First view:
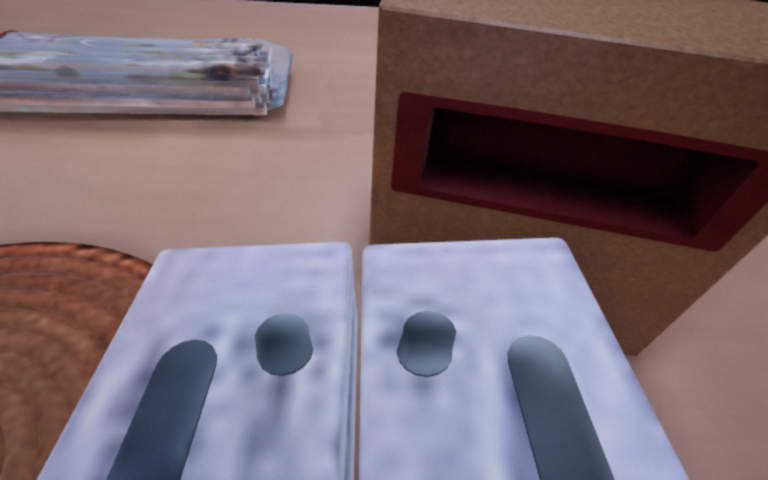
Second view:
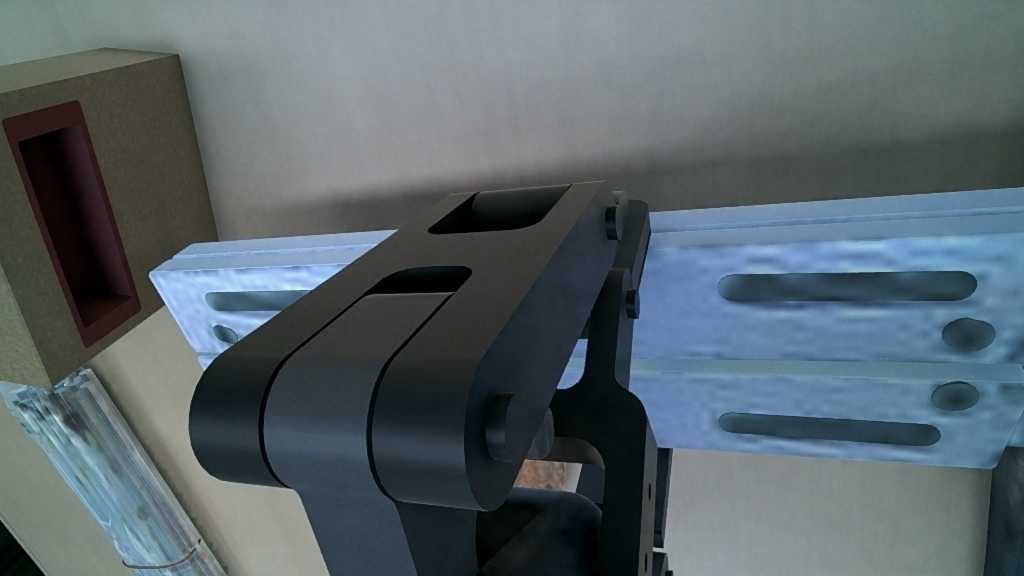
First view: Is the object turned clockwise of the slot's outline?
No.
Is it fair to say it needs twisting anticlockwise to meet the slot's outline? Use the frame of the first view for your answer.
No
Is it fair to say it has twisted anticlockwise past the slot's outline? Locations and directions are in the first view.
Yes
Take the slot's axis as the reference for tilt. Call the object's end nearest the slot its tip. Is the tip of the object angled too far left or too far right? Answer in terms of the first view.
Too far left
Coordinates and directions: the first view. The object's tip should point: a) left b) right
b
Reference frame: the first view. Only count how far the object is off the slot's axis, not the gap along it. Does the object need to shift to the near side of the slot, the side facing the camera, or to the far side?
far
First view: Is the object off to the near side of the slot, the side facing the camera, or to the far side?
near
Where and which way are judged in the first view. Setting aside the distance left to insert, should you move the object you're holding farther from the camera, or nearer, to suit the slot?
Farther
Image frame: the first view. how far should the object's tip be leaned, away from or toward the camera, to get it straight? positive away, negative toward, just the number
-4°
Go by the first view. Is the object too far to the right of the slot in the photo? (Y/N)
N
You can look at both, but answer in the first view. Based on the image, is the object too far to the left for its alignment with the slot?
Yes
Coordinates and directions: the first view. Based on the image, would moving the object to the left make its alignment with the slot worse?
Yes
